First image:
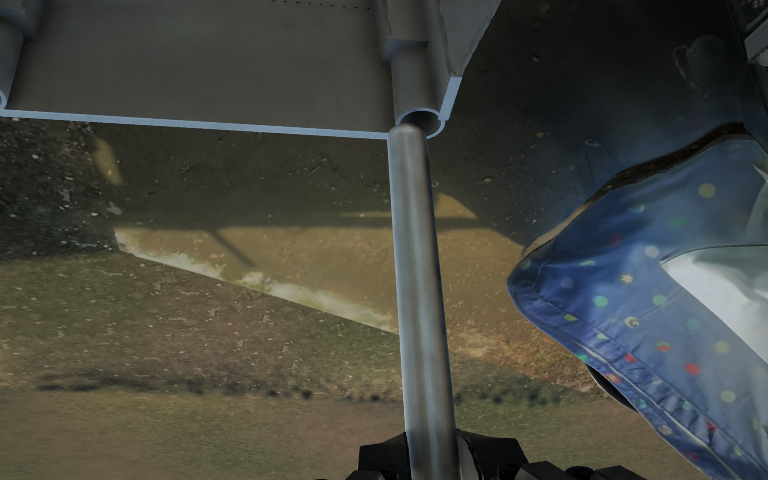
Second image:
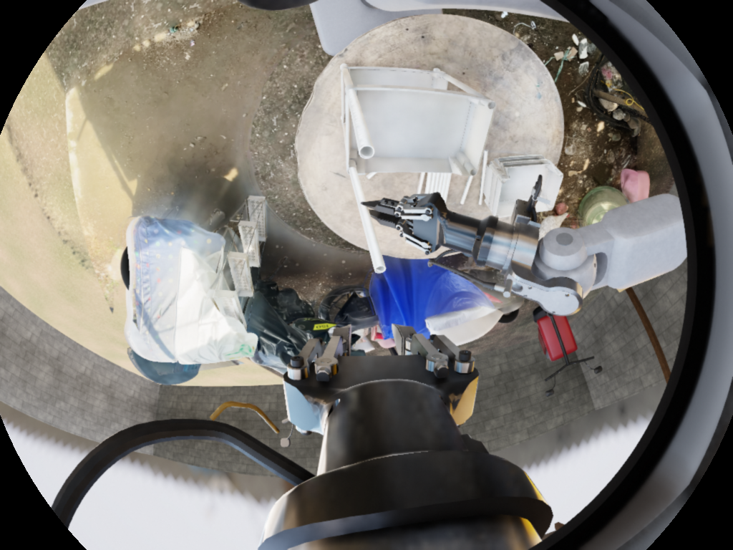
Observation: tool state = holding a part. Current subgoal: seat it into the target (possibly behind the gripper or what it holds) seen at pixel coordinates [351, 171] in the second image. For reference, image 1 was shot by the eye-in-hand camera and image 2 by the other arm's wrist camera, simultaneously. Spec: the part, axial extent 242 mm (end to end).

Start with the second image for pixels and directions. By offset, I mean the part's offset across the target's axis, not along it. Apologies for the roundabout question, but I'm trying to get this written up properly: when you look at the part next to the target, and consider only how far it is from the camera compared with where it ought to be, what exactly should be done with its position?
Move it farther from the camera
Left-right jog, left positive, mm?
2 mm
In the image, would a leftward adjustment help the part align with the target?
Yes
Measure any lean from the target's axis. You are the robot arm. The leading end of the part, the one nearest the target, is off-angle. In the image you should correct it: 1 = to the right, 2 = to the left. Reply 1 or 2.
1
